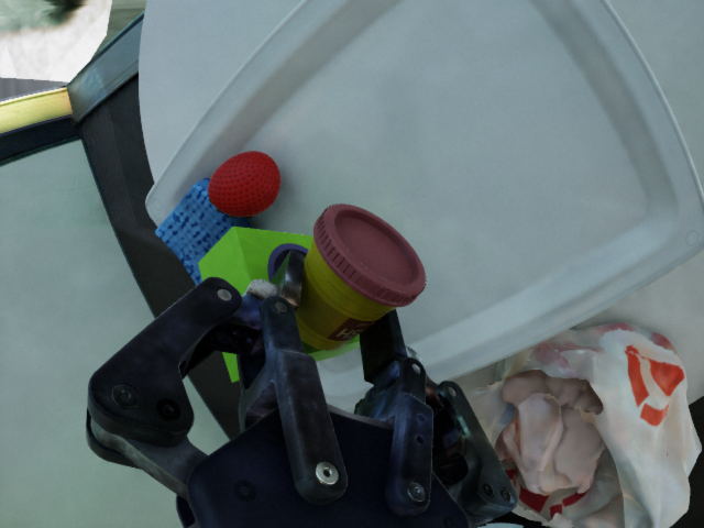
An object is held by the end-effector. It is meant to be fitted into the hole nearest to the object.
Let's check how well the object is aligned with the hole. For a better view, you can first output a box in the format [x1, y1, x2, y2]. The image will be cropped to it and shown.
[230, 220, 470, 460]
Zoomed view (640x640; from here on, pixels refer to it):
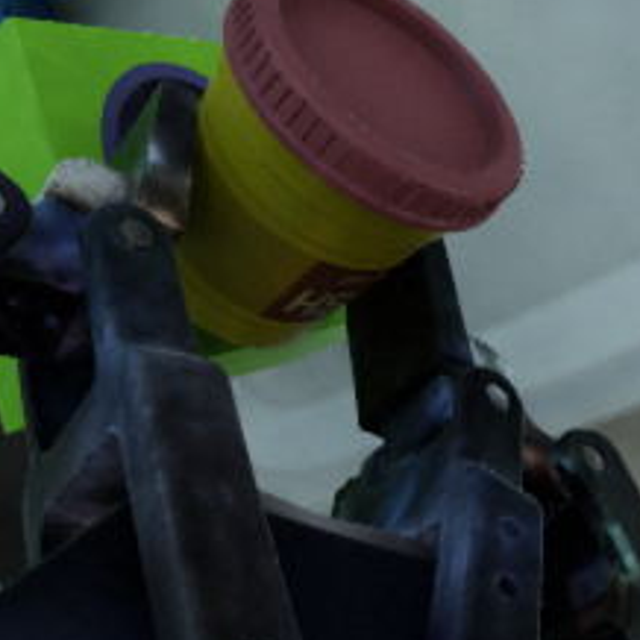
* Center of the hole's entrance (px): (203, 171)

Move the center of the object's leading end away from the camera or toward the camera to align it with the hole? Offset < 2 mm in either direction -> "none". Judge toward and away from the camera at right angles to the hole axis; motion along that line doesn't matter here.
Away

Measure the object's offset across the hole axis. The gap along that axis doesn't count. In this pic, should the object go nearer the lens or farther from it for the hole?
Farther

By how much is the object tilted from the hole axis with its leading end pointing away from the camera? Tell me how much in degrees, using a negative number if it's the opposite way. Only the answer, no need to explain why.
1

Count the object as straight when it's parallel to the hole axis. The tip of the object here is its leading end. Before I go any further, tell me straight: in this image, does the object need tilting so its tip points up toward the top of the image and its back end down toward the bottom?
Yes

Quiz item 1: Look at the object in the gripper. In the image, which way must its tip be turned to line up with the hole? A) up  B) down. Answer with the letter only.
A
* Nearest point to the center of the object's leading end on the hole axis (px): (224, 157)
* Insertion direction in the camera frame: [-0.72, 0.47, 0.51]
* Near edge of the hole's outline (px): (139, 207)
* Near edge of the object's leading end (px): (172, 306)
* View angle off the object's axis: 49 deg
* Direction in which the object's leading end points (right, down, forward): [-0.55, 0.67, 0.51]
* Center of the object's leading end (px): (231, 263)
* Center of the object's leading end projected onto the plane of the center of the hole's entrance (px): (208, 276)
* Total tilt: 15 deg
